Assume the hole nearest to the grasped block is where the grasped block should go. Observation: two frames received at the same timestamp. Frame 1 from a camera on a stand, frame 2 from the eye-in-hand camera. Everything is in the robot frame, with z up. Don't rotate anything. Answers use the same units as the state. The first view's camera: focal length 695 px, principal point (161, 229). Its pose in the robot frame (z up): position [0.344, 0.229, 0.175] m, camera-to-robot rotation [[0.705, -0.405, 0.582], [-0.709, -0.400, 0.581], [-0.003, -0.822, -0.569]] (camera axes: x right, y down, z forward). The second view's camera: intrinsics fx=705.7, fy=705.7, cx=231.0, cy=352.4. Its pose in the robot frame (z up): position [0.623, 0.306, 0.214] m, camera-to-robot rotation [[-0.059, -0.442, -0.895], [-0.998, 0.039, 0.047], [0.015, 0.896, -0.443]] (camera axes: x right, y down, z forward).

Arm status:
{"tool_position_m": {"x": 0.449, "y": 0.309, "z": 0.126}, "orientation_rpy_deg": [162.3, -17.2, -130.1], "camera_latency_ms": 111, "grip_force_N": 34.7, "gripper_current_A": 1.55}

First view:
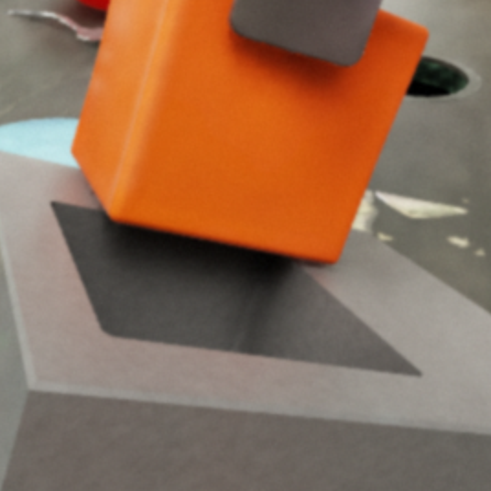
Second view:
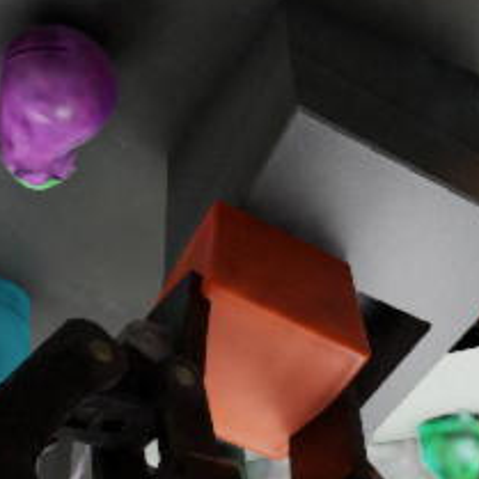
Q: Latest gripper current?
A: 1.55 A

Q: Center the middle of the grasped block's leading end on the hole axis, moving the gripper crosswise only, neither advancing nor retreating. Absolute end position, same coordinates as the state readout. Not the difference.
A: {"x": 0.425, "y": 0.281, "z": 0.137}
